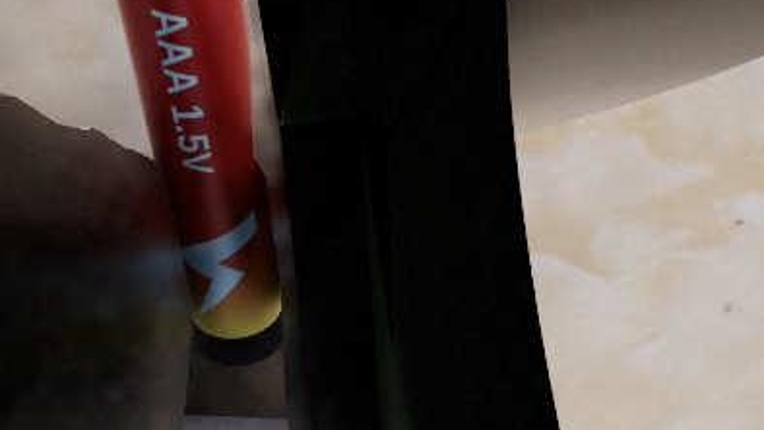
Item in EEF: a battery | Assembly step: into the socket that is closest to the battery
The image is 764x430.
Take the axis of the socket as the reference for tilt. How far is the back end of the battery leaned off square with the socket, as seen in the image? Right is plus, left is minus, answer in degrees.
-8°

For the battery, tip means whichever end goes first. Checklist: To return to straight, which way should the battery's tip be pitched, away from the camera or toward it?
The tip should be pitched 2° away from the camera.

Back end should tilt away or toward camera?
toward

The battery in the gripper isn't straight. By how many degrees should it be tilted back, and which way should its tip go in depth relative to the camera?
2°, tip away from the camera

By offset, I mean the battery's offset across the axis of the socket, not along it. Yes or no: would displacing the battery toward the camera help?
No

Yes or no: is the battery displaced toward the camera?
Yes

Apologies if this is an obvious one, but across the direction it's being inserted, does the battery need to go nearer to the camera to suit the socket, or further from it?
further
